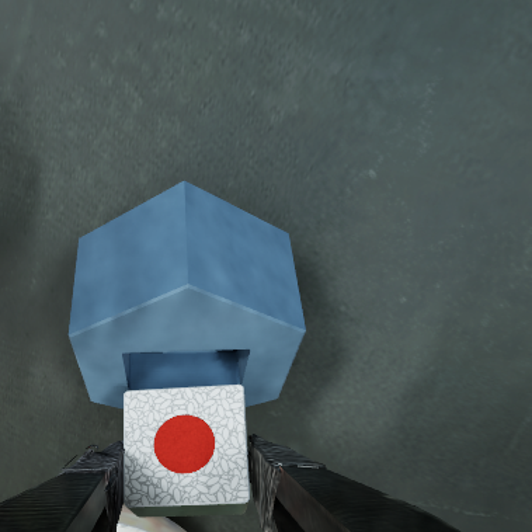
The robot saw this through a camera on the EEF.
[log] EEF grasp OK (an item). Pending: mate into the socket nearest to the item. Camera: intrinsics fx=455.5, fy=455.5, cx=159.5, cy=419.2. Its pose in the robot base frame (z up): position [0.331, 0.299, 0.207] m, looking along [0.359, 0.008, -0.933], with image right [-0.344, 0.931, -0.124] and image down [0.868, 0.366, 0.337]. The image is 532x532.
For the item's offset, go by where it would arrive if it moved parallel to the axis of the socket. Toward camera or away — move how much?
5 mm toward the camera.
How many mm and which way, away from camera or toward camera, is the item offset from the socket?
5 mm away from the camera.
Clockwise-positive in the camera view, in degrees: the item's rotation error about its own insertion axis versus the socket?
-5°
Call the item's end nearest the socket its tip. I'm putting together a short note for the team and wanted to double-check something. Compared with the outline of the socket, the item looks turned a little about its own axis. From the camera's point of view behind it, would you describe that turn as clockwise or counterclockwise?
Counterclockwise
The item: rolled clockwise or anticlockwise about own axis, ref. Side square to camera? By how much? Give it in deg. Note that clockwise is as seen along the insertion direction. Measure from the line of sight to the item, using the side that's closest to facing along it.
4° anticlockwise
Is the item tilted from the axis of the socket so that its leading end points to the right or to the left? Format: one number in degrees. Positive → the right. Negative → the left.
+1
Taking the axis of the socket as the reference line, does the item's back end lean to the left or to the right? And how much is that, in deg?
1° left
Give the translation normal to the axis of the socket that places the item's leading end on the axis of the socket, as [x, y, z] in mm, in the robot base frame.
[-3.7, -0.9, 3.6]
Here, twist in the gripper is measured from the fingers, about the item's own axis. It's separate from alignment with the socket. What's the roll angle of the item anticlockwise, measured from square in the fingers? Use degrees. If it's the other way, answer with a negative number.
+6
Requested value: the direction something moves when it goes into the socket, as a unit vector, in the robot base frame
[-0.62, -0.32, -0.72]
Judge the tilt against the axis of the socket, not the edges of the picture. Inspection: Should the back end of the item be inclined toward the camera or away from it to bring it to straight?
The back end should be inclined 6° toward the camera.
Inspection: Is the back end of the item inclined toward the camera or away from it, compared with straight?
The back end is inclined 6° away from the camera.
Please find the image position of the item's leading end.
[185, 400]
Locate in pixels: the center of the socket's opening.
[185, 371]
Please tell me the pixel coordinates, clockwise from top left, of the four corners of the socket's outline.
[121, 351], [250, 349], [240, 389], [128, 390]
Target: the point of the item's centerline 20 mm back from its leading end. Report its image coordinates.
[186, 457]
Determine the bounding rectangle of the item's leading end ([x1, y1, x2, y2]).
[122, 383, 243, 414]
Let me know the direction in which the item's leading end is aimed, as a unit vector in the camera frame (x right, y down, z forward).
[0.00, -0.94, 0.35]
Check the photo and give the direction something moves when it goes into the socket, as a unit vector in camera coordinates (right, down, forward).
[0.00, -0.89, 0.45]
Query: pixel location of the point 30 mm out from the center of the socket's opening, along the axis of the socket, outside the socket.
[187, 455]
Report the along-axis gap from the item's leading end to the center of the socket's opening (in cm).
0.8
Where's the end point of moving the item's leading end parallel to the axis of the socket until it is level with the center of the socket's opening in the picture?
[184, 379]
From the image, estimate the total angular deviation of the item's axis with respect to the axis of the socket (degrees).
6
